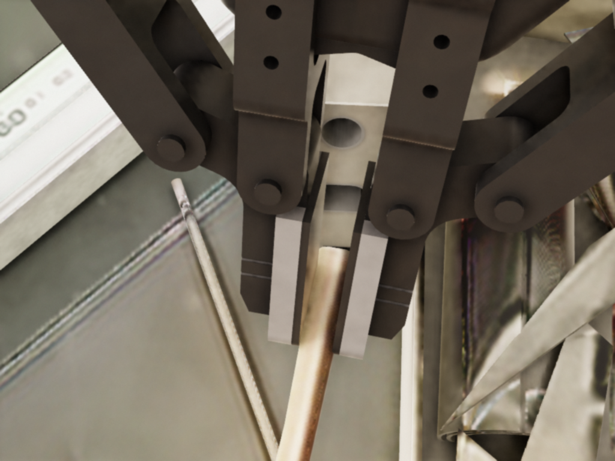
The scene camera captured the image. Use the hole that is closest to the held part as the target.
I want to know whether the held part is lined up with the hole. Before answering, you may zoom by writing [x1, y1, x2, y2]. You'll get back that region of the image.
[210, 130, 470, 390]
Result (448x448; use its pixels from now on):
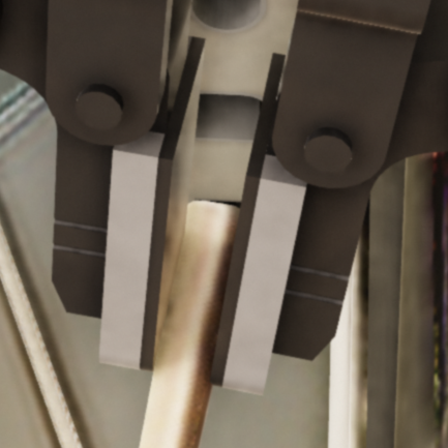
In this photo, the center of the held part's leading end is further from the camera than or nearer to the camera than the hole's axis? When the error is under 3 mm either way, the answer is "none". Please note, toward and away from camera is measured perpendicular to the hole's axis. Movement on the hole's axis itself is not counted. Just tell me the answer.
none
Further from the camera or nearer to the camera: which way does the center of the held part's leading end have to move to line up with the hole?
nearer
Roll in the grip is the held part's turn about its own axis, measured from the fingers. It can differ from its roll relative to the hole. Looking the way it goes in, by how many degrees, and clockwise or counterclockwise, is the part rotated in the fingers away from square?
It's rotated 2° counterclockwise away from square.
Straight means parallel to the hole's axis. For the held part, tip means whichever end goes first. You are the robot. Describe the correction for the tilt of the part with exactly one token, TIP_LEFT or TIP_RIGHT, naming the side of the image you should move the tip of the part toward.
TIP_LEFT
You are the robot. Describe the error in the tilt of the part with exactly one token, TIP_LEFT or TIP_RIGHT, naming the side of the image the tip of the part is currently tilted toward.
TIP_RIGHT
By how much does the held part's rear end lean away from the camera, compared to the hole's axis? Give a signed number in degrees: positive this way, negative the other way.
-1
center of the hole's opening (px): (222, 116)
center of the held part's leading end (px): (217, 213)
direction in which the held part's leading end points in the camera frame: [0.18, -0.73, 0.66]
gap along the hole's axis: 16 mm
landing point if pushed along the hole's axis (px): (222, 125)
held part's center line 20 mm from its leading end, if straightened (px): (210, 336)
